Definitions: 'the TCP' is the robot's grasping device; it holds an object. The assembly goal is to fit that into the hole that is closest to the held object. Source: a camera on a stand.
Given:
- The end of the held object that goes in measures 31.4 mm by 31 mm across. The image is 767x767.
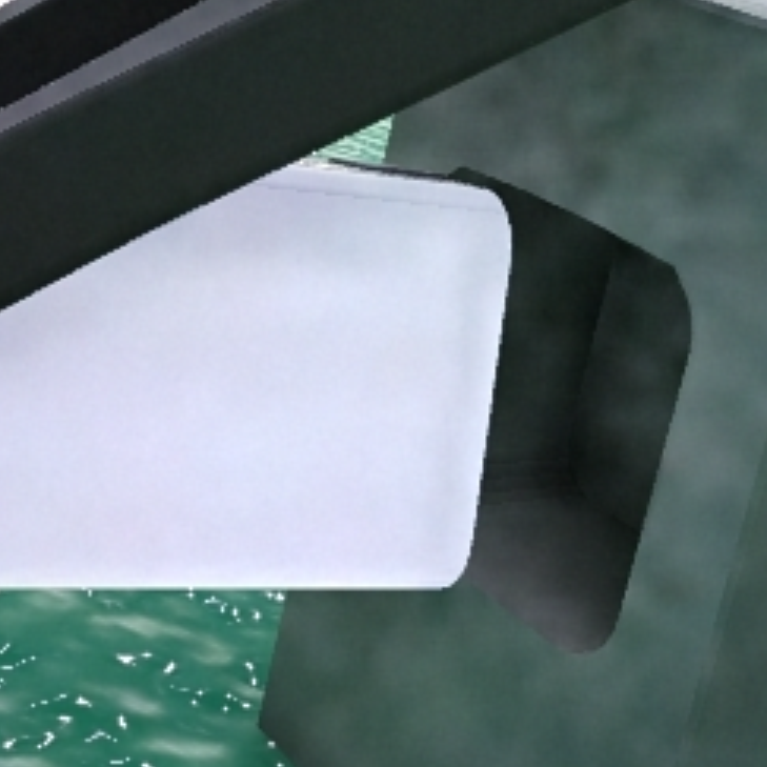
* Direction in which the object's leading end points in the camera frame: [0.88, 0.10, 0.46]
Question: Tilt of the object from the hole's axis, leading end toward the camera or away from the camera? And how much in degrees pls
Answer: Toward, 11.6°
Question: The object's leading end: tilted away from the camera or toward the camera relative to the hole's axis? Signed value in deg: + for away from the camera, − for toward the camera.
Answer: -11.6
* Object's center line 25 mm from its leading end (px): (102, 340)
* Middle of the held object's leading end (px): (401, 360)
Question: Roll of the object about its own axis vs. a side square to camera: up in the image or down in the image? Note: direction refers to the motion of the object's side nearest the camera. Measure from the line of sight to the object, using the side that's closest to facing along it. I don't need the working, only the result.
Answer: Down
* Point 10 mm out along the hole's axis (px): (418, 403)
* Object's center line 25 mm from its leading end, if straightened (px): (130, 368)
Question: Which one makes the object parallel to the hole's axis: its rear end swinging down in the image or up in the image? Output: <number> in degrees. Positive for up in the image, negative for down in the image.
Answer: -5.0
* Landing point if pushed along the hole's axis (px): (466, 358)
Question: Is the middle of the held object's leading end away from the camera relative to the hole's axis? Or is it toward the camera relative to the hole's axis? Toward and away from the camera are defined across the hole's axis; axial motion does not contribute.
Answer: Away
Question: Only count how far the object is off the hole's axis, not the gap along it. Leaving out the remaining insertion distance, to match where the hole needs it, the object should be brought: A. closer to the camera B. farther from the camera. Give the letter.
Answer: A
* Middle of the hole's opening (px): (514, 399)
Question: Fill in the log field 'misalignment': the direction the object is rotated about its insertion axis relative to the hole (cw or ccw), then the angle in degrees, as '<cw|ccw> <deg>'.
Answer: ccw 11.3
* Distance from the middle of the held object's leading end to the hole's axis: 6.7 mm
